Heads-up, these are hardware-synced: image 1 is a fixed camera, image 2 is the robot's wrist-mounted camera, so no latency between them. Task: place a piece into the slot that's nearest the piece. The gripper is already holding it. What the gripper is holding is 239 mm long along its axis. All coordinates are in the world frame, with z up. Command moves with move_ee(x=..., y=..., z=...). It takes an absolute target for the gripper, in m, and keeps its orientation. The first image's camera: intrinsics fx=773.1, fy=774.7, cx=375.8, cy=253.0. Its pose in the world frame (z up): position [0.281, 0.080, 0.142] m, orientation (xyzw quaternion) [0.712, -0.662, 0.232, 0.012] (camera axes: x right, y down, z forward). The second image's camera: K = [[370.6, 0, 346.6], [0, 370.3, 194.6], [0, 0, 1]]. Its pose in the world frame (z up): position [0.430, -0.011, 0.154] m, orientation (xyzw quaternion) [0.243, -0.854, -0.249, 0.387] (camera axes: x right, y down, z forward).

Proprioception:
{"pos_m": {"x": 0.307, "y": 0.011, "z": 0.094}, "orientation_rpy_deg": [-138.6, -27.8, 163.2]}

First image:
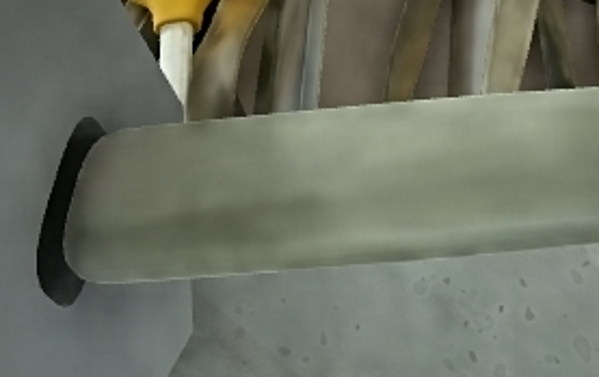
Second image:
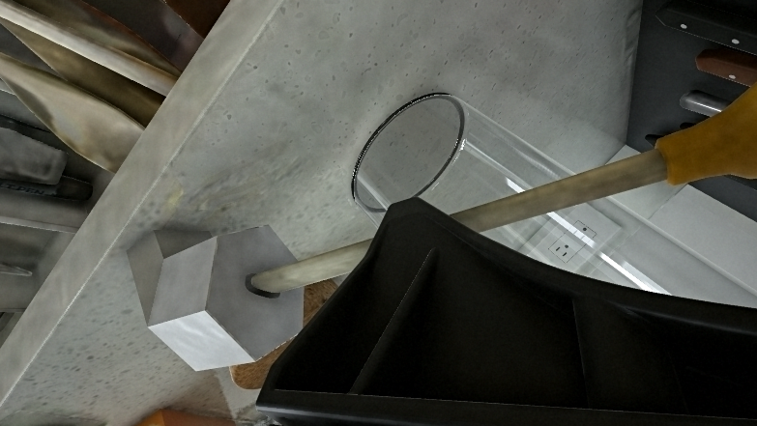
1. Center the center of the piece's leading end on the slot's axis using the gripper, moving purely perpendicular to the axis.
move_ee(x=0.307, y=0.011, z=0.094)

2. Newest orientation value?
[-138.6, -27.8, 163.2]
